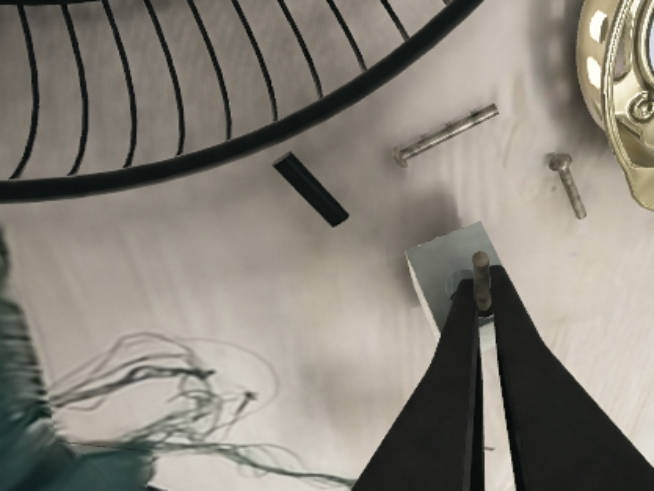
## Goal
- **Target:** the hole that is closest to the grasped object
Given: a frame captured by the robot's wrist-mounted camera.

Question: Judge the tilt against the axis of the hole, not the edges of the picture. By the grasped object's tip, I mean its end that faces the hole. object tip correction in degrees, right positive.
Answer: -3

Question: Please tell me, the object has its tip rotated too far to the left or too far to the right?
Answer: Too far to the right.

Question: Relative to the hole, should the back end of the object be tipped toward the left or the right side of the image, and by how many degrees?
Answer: Toward the right side, 3 degrees

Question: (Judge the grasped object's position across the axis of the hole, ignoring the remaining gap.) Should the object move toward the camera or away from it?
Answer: away

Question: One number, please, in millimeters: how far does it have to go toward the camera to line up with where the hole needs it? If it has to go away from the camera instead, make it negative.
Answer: -6.7 mm

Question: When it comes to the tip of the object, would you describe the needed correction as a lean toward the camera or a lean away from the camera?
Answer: Away

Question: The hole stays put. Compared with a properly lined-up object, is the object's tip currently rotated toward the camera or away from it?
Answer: The tip is rotated 2° toward the camera.

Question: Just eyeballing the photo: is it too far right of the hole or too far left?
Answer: It's too far right.
